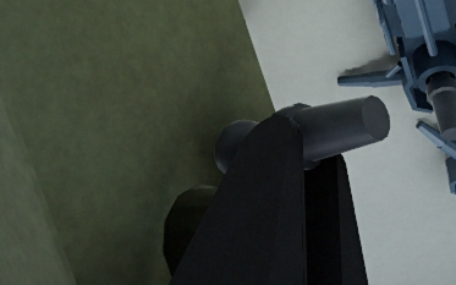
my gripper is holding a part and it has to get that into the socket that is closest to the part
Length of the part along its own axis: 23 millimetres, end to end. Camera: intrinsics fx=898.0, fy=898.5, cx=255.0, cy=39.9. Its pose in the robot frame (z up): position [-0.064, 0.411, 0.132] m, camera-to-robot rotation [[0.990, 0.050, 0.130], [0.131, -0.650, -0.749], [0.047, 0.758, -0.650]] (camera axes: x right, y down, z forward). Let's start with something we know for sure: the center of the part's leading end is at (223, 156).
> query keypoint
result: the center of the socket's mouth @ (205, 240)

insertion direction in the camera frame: [-0.72, 0.17, 0.67]
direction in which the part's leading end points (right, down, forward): [-0.71, 0.25, 0.66]
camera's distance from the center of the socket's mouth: 11.0 cm
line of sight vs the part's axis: 45 degrees
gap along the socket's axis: 2.9 mm
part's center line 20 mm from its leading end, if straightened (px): (356, 140)
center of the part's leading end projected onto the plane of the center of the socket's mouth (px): (206, 158)
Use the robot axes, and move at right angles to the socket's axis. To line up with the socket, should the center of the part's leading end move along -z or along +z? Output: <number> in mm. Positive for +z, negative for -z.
+8.8
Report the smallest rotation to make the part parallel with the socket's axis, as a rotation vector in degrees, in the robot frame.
[4, -2, -2]
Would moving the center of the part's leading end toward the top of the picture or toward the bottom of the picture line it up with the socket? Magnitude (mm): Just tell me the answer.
down, 9.7 mm
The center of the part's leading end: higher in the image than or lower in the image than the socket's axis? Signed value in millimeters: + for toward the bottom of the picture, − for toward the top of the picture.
-9.7
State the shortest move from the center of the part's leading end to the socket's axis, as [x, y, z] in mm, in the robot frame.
[0.1, -4.3, 8.8]
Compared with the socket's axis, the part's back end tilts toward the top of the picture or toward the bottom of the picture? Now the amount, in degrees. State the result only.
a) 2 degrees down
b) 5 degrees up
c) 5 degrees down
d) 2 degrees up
b
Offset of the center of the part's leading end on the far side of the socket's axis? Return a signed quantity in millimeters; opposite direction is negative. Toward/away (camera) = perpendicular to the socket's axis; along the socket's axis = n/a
+1.1
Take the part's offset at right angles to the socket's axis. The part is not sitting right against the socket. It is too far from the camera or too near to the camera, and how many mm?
Too far from the camera, by 1.1 mm.
